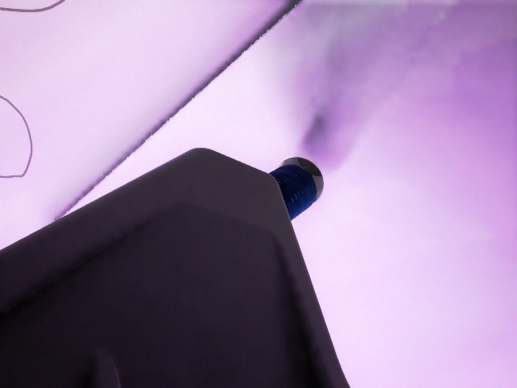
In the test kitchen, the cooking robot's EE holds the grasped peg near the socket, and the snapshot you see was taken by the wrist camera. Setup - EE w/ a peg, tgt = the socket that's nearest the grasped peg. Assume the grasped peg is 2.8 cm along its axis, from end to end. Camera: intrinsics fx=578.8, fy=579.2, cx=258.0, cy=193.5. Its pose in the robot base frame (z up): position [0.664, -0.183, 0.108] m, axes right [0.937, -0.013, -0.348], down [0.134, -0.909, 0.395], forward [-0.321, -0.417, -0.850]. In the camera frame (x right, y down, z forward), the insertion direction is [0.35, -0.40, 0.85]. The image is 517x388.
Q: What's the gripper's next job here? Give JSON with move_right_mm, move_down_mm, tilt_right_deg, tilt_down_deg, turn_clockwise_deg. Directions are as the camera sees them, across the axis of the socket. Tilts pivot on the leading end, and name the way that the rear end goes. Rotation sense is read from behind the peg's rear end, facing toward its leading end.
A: {"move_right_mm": -1.4, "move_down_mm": 2.1, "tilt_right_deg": 7, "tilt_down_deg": 7, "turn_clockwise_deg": 0}
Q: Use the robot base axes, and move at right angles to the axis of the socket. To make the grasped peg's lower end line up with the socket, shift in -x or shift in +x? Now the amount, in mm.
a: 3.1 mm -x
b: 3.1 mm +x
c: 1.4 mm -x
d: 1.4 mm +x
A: c
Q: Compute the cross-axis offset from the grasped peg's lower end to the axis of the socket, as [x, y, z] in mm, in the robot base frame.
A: [-1.4, -2.1, 0.0]
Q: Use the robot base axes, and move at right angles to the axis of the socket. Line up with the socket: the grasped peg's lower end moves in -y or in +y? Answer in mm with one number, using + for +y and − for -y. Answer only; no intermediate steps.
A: -2.1
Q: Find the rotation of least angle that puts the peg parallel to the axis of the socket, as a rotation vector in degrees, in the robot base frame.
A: [7, 7, 0]
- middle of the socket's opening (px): (298, 181)
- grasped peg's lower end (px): (293, 187)
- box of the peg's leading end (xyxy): [271, 163, 316, 211]
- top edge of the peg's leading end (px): (295, 163)
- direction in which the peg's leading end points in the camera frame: [0.46, -0.27, 0.85]
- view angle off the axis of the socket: 28.4°
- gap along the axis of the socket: 7.1 mm
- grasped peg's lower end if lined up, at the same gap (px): (285, 198)
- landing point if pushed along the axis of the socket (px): (306, 171)
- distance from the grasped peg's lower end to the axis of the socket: 2.5 mm
